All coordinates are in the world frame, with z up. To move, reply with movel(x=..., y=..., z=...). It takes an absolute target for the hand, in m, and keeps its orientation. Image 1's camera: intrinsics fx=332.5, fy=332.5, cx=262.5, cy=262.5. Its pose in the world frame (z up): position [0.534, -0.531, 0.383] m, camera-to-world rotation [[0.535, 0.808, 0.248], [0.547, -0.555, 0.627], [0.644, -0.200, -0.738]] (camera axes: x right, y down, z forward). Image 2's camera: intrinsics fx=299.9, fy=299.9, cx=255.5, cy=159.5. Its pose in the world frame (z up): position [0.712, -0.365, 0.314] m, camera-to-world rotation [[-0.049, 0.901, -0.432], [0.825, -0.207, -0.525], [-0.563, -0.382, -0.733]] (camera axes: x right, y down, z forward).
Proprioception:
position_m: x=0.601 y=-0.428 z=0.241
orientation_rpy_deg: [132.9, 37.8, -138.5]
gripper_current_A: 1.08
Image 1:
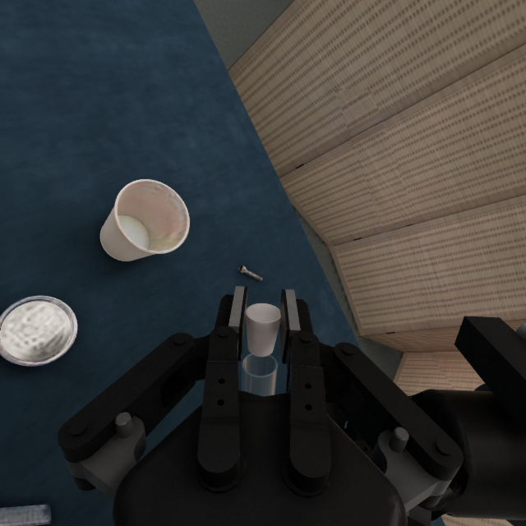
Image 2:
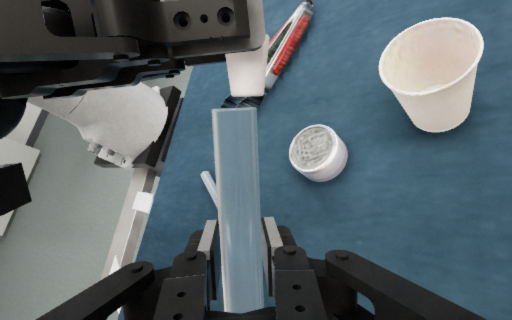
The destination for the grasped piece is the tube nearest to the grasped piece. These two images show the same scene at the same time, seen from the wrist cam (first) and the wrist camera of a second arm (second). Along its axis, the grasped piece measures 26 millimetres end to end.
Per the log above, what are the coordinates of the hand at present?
x=0.601 y=-0.428 z=0.241
